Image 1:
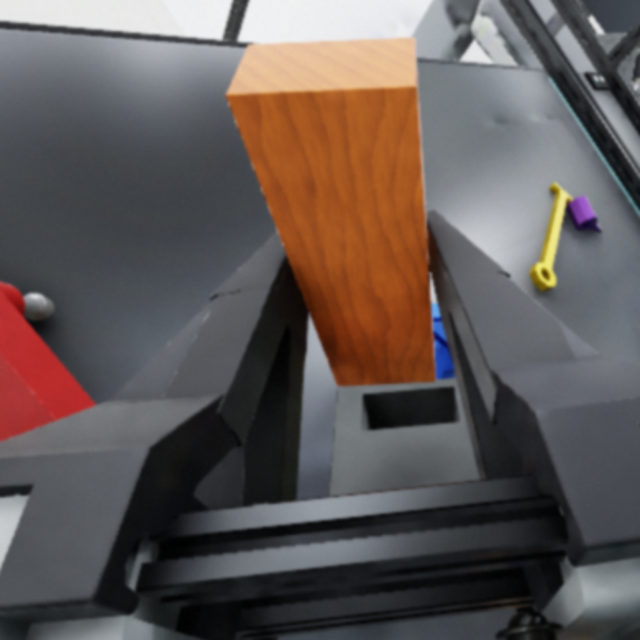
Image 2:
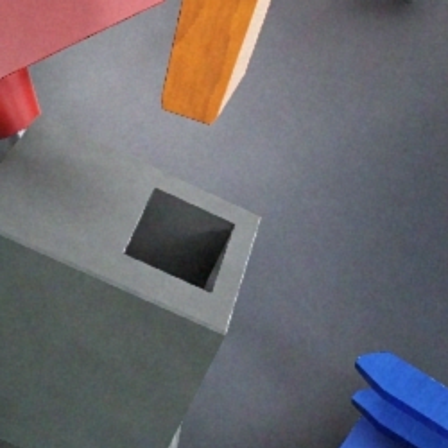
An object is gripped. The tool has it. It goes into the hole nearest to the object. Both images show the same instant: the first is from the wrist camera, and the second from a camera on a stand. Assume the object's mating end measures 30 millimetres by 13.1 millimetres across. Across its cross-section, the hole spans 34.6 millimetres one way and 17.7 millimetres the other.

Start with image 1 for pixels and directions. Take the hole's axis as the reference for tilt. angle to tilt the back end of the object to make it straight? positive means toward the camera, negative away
-9°

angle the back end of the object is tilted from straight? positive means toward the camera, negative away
+9°

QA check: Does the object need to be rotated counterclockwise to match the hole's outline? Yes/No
Yes

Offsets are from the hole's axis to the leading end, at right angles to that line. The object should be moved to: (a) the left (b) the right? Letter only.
b

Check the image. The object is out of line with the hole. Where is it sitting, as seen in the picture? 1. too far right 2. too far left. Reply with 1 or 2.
2

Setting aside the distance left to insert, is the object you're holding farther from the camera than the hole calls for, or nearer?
Nearer

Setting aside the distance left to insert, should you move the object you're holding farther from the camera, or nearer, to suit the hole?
Farther
